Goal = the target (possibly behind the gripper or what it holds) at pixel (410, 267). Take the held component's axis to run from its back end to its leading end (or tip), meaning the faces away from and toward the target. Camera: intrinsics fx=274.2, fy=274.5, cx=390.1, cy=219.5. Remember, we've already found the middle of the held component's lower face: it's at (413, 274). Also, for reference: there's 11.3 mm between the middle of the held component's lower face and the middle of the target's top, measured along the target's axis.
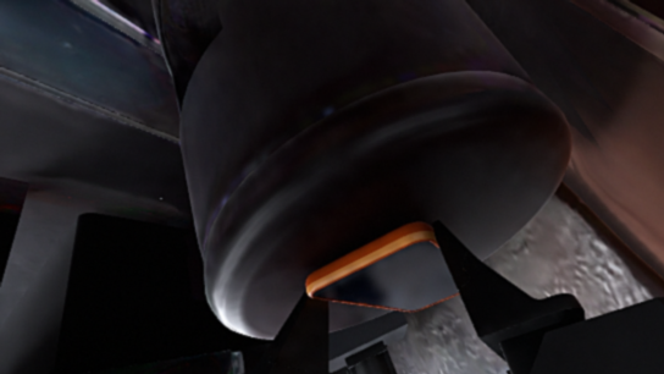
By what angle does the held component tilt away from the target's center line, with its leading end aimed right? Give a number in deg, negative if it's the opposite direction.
+8
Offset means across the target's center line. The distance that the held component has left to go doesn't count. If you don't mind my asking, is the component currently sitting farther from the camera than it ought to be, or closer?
closer
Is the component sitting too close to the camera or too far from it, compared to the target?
Too close
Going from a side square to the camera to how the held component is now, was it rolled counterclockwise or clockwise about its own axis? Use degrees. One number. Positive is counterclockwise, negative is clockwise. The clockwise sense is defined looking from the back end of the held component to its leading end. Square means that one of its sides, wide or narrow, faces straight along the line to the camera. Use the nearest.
+17
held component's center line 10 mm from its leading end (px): (417, 286)
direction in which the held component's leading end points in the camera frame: [-0.28, -0.83, 0.48]
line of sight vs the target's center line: 73°
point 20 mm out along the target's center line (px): (421, 289)
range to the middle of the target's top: 23.8 cm
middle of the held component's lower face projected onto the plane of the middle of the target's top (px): (406, 261)
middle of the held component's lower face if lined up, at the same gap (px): (416, 279)
